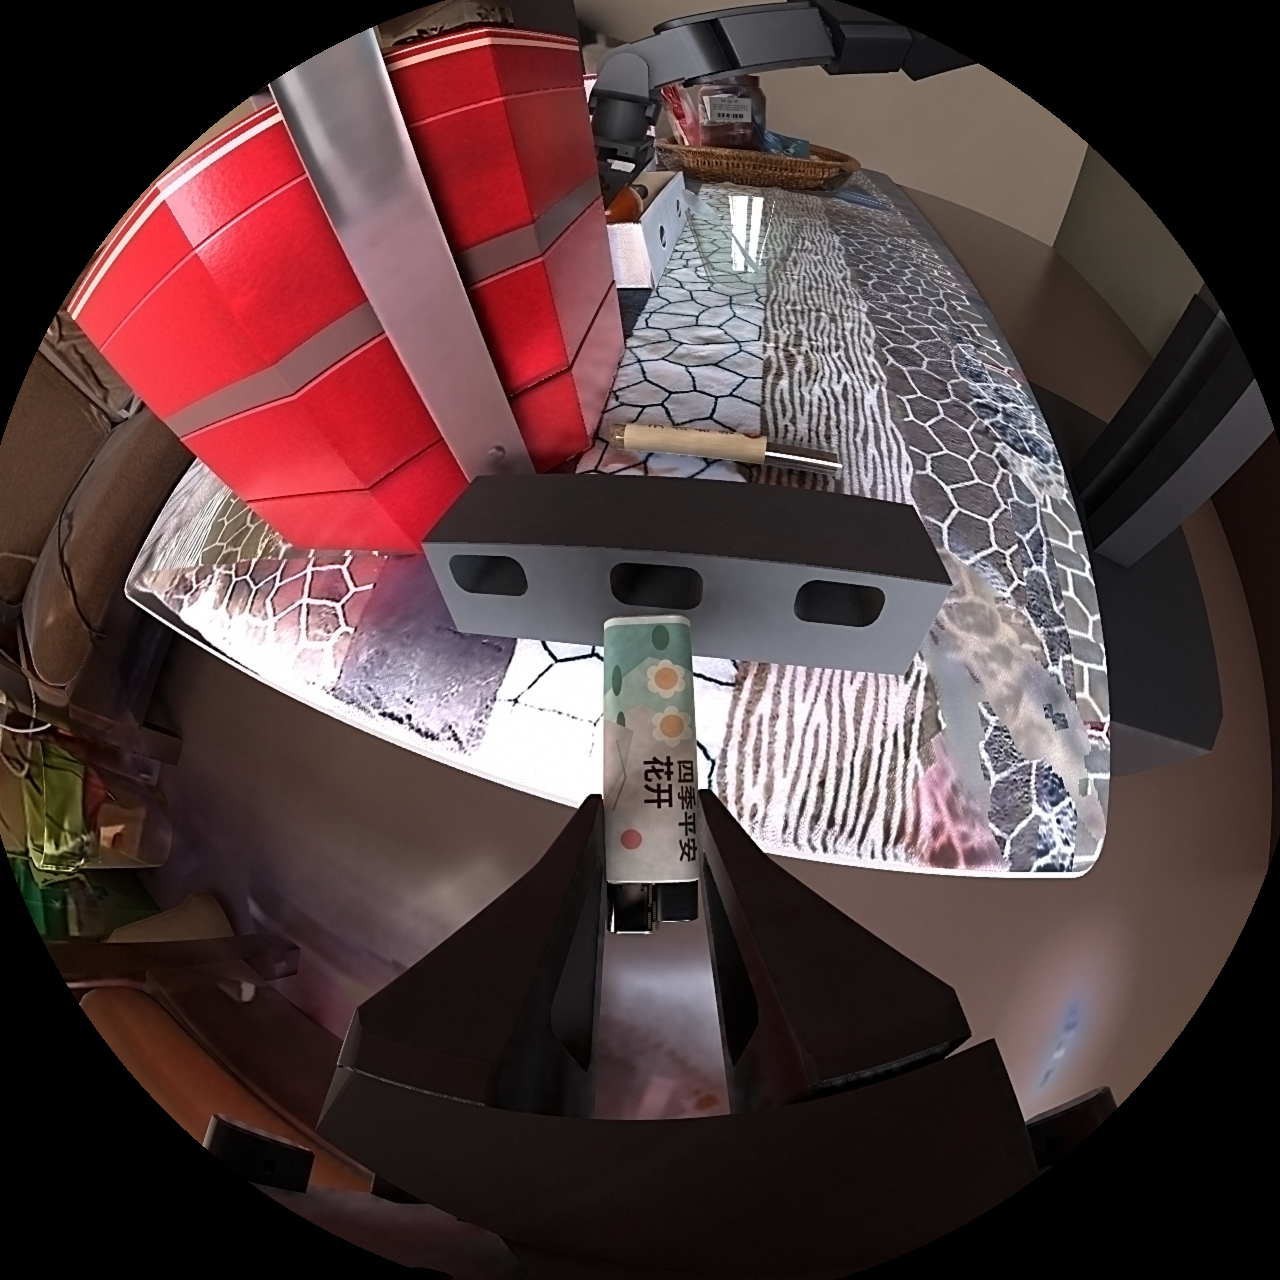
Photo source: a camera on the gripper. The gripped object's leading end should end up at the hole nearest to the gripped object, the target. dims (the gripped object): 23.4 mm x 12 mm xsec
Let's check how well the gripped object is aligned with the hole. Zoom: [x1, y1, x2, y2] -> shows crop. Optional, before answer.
[340, 490, 830, 980]
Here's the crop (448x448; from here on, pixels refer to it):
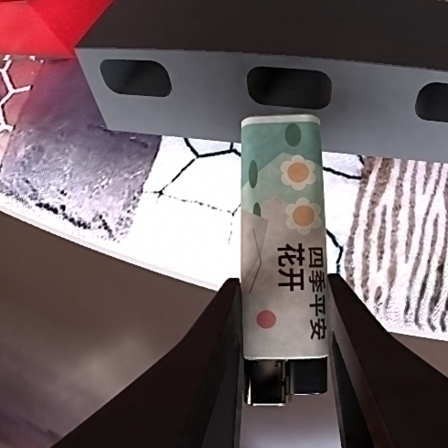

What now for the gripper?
Tilt the gripped object's rear end 13° to the left and 19° toward the viewer, pivoting on its leading end. Move the gripped object 2.6 mm away from the viewer. Then push it straight in.

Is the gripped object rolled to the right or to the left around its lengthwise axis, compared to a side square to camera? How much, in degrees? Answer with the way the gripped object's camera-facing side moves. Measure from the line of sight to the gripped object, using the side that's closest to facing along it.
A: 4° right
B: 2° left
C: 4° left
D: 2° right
B

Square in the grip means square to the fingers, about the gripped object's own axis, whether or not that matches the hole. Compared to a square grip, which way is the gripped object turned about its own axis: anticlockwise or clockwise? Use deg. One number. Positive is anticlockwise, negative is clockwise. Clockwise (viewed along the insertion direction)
1
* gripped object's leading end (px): (280, 121)
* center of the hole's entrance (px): (289, 88)
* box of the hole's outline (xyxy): [246, 66, 332, 109]
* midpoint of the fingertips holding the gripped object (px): (284, 292)
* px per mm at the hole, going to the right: 3.0
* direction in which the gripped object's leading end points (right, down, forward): [-0.02, -0.93, 0.36]
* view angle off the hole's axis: 42°
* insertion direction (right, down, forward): [0.17, -0.73, 0.66]
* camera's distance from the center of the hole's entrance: 14.2 cm
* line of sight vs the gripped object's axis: 67°
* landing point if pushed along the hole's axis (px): (289, 82)
